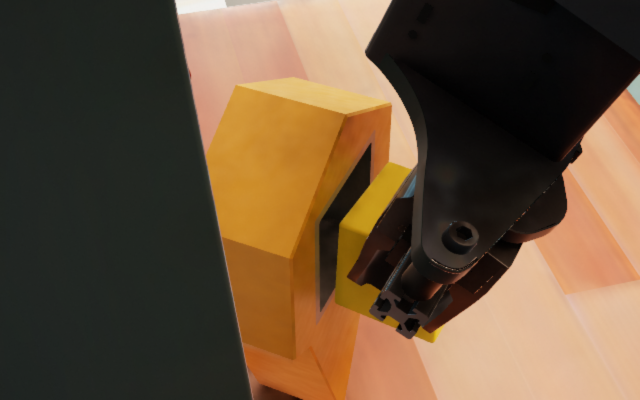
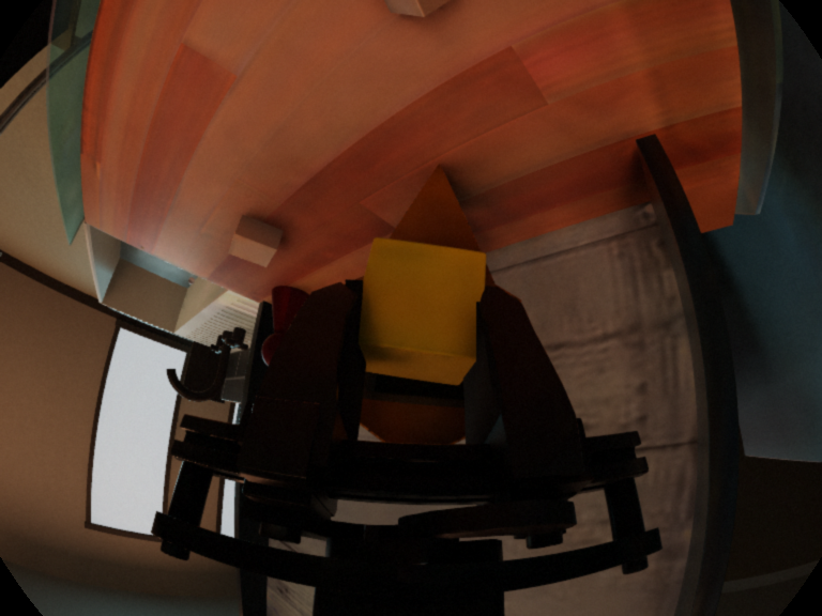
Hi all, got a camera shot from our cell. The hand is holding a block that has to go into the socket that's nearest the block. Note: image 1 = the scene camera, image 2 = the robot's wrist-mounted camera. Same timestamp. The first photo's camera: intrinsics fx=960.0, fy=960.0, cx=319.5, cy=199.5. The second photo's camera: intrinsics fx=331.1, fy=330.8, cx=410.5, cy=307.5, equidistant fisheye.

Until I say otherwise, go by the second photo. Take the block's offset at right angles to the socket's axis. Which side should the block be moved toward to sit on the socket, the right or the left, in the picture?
right
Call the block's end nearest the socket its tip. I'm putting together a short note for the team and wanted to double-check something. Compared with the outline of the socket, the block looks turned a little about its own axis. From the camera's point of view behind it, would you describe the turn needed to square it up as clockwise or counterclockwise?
Counterclockwise
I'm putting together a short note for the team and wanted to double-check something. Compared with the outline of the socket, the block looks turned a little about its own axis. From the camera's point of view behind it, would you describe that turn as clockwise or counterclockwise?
Clockwise
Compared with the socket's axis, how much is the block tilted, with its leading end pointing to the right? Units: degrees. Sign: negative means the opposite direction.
-4.2
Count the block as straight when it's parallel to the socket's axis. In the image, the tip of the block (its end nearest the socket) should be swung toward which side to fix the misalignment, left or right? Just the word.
right
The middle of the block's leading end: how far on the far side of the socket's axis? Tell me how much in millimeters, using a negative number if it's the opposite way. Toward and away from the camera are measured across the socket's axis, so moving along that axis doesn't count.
2.3
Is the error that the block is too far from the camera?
Yes
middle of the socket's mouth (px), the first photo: [345, 227]
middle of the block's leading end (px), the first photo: [360, 231]
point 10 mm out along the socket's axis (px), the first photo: [380, 238]
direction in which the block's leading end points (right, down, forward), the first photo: [-0.88, -0.33, 0.34]
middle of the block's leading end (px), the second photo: [417, 334]
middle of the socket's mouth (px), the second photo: [423, 344]
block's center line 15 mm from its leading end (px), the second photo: [420, 316]
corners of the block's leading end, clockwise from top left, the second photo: [380, 287], [467, 300], [459, 386], [362, 371]
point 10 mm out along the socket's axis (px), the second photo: [423, 334]
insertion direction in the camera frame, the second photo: [0.05, 0.40, 0.91]
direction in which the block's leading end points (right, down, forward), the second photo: [-0.02, 0.41, 0.91]
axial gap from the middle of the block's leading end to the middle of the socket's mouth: 3.6 mm
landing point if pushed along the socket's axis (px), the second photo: [418, 338]
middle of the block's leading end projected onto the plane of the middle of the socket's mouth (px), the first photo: [348, 227]
